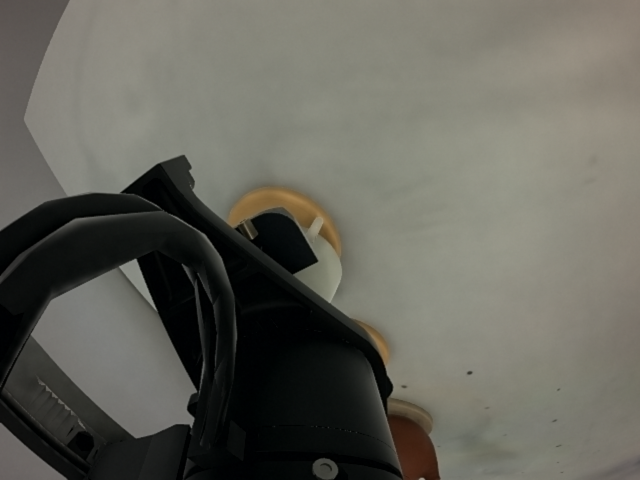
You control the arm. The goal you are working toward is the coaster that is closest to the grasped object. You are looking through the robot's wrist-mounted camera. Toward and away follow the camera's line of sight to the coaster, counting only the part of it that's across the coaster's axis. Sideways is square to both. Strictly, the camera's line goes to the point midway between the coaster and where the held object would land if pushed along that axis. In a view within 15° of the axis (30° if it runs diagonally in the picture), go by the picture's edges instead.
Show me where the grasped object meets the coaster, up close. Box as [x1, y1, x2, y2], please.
[140, 130, 400, 390]
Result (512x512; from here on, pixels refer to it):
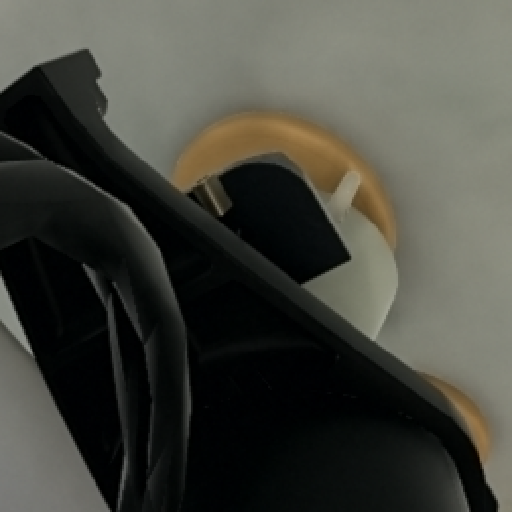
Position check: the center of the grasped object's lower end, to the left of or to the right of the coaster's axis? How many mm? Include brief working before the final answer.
Leading end at (309, 264), coaster at (273, 230)
Gap along the axis ≈ 2.9 mm
Pushed straight on, it lands at (312, 258)
Its miss has a component of 47.3 px to the right
Scale that way ≈ 3.27 px/mm
Offset = 47.3 / 3.27 = 14.5 mm
=> Right, 14.5 mm
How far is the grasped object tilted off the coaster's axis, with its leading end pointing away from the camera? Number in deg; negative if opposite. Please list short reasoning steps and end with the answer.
If it were straight, the grasped object would be seen about 43° from end-on
It's seen about 41° from end-on
Its rear end leans 43 - 41 = 2° nearer to the camera, so its leading end points further from the camera
=> +2
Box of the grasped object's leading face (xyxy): [226, 183, 398, 333]
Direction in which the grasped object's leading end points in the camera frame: [0.28, -0.51, 0.82]
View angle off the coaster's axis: 42°
